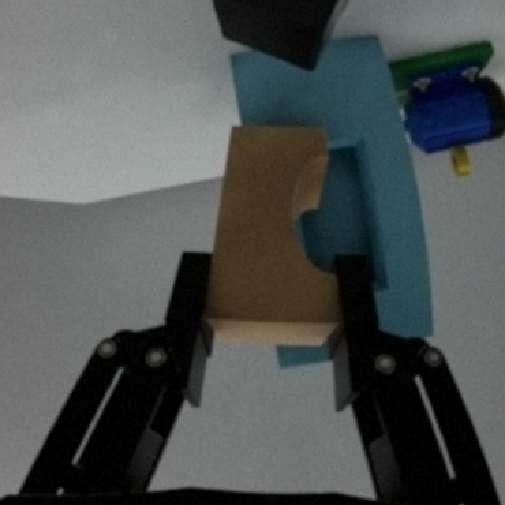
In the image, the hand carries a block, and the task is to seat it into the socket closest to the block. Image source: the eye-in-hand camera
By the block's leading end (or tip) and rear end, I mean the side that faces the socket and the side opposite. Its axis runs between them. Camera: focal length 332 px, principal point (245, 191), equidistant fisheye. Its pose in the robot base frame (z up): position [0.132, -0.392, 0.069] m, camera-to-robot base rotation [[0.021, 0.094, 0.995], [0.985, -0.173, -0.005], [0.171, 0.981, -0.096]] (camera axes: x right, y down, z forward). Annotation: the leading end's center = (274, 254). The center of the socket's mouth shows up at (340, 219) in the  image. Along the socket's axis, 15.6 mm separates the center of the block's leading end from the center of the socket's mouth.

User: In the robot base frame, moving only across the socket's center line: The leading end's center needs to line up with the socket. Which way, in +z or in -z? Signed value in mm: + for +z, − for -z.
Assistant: -6.4
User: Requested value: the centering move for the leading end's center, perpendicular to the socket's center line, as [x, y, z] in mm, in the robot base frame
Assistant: [-2.0, 26.2, -6.4]
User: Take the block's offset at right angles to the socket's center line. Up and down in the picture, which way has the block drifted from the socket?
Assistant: Down
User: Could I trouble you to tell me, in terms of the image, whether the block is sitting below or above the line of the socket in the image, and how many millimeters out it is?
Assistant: Below, 10.8 mm
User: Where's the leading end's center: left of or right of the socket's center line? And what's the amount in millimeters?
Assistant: Left, 24.8 mm
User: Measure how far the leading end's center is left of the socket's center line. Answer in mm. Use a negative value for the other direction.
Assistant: +24.8
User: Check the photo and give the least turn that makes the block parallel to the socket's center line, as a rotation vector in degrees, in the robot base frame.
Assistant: [-2, 31, 7]
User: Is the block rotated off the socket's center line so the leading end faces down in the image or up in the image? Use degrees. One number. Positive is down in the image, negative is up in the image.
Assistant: +31
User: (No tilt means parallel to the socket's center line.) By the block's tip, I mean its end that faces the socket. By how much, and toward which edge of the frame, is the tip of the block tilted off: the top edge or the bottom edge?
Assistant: 31° toward the bottom edge
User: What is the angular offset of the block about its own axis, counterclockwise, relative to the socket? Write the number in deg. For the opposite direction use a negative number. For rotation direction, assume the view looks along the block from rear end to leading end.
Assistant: -11
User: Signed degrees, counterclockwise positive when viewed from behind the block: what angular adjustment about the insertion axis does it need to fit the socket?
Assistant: +11
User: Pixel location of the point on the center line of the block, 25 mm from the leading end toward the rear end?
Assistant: (276, 213)
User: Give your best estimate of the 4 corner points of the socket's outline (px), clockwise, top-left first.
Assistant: (288, 148), (363, 136), (388, 289), (313, 304)
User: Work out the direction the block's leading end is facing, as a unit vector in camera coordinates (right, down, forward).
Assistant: [0.06, 0.59, 0.81]
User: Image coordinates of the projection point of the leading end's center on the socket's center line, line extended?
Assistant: (349, 220)
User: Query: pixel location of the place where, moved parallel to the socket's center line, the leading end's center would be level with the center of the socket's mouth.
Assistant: (274, 249)
